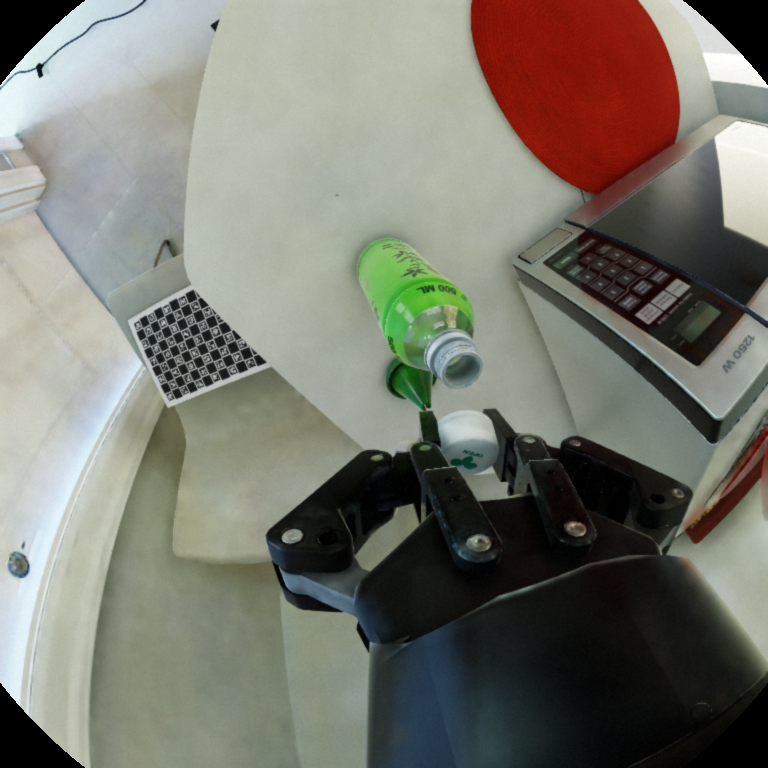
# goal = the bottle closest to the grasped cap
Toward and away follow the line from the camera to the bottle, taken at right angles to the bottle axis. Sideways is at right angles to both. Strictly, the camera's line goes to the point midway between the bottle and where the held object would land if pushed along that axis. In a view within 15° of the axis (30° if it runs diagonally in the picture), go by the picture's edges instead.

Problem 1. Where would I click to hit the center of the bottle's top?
(462, 371)
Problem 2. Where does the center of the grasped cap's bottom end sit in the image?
(462, 430)
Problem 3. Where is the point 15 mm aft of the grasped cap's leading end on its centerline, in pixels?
(467, 455)
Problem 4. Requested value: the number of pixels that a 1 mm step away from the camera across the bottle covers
1.3
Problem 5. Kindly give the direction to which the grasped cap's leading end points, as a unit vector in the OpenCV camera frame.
[0.01, -0.64, 0.76]
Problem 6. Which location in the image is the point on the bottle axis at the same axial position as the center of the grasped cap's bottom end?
(491, 414)
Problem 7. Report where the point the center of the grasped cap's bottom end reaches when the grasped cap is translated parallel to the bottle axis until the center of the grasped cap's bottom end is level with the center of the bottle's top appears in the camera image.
(437, 385)
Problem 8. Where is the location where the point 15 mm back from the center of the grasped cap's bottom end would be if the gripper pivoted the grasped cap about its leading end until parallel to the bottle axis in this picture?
(474, 453)
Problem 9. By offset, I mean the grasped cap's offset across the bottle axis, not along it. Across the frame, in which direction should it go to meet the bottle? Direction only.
right
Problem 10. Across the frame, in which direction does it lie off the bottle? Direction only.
left
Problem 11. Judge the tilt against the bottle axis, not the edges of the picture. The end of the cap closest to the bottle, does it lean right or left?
It leans right.
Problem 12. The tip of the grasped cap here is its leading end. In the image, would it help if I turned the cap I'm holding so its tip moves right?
No
